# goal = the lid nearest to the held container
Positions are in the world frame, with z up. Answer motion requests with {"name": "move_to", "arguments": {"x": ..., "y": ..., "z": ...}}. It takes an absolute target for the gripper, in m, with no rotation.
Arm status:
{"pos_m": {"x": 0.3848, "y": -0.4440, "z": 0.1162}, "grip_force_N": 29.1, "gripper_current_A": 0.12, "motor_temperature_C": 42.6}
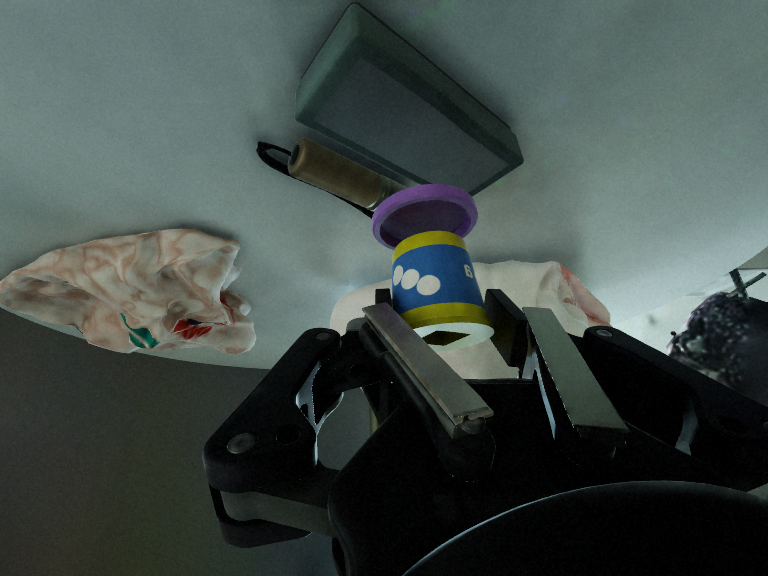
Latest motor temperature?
42.6 C
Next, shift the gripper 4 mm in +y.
{"name": "move_to", "arguments": {"x": 0.3848, "y": -0.4400, "z": 0.1162}}
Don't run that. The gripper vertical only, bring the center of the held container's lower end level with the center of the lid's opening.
{"name": "move_to", "arguments": {"x": 0.3848, "y": -0.4440, "z": 0.1105}}
